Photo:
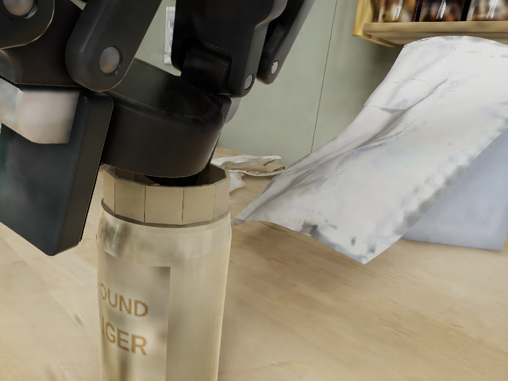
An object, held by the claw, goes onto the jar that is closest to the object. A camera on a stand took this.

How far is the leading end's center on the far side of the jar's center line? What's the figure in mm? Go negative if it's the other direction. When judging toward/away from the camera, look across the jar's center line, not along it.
-19.3

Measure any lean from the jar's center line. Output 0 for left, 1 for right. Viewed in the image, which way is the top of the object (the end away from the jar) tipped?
1

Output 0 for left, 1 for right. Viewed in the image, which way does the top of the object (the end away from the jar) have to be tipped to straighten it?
0

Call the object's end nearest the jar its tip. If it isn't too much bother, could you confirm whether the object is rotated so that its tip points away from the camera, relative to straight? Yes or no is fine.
Yes

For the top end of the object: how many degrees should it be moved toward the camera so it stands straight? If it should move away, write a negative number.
-12°
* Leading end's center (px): [125, 130]
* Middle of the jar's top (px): [170, 169]
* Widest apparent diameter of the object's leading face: 190 px
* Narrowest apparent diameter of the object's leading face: 65 px
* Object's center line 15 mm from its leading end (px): [142, 80]
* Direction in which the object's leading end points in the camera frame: [-0.42, 0.83, 0.37]
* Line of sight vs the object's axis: 69°
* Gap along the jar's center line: 15.6 mm
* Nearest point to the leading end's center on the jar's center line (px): [172, 124]
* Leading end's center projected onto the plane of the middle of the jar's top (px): [124, 184]
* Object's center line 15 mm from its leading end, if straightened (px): [126, 75]
